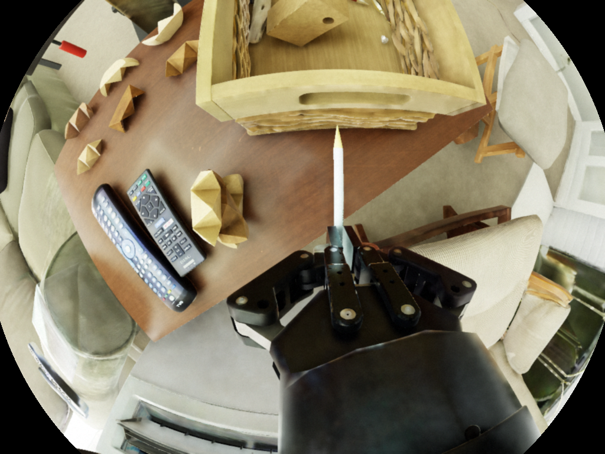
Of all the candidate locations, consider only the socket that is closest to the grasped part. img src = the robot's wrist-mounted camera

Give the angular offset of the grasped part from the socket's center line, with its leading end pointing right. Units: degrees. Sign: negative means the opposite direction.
0
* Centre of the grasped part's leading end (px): (337, 125)
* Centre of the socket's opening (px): (328, 20)
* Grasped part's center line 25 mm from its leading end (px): (338, 155)
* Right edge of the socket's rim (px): (334, 20)
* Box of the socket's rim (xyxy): [322, 17, 334, 24]
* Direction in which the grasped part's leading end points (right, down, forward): [-0.02, -0.98, -0.20]
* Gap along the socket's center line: 111 mm
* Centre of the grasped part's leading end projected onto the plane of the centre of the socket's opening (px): (330, 20)
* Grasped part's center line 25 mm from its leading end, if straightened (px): (338, 155)
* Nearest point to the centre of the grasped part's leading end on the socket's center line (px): (335, 125)
